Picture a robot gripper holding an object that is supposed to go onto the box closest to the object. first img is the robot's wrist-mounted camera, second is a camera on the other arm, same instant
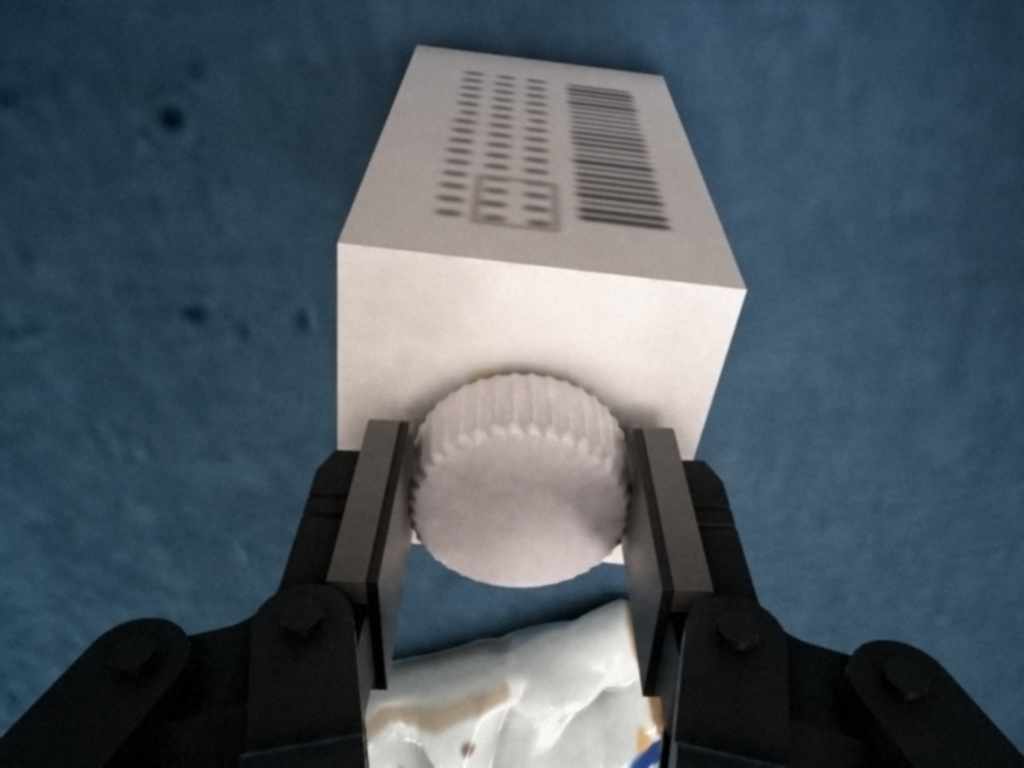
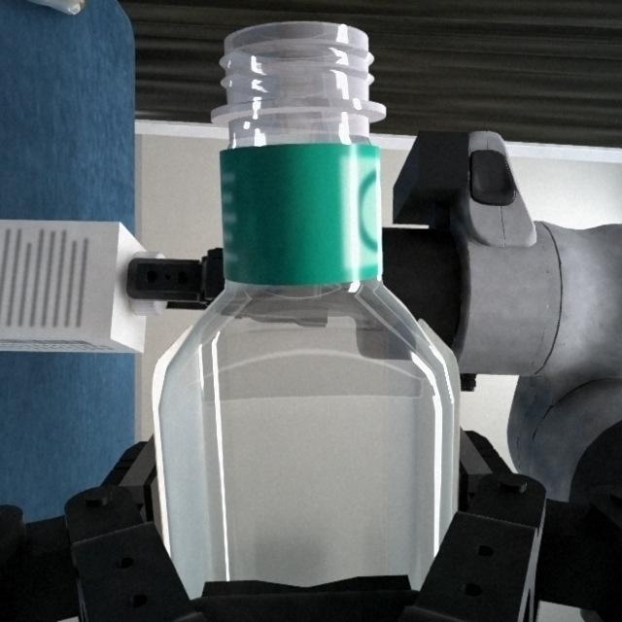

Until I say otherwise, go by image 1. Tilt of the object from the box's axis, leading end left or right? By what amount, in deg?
1° left
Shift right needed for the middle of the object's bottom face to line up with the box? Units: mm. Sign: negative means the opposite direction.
-0.2
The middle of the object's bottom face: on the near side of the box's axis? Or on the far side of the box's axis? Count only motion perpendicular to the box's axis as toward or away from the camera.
Far side
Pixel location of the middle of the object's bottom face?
x=520, y=459
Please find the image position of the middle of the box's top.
x=519, y=426
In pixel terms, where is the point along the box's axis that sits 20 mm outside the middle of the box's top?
x=517, y=508
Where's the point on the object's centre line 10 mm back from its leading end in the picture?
x=520, y=499
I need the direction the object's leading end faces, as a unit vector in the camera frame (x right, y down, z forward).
[0.01, -0.58, 0.81]
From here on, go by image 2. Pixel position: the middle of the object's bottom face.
x=137, y=283
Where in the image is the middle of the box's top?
x=132, y=292
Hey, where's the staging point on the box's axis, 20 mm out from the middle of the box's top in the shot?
x=167, y=293
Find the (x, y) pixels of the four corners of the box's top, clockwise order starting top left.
x=119, y=221, x=150, y=255, x=143, y=353, x=110, y=338
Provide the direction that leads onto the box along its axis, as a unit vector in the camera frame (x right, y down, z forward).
[-1.00, -0.02, -0.01]
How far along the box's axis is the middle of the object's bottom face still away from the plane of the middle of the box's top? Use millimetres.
2.6 mm
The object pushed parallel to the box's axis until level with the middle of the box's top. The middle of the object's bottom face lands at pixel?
x=132, y=283
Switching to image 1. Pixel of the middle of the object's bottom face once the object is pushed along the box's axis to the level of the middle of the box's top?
x=520, y=449
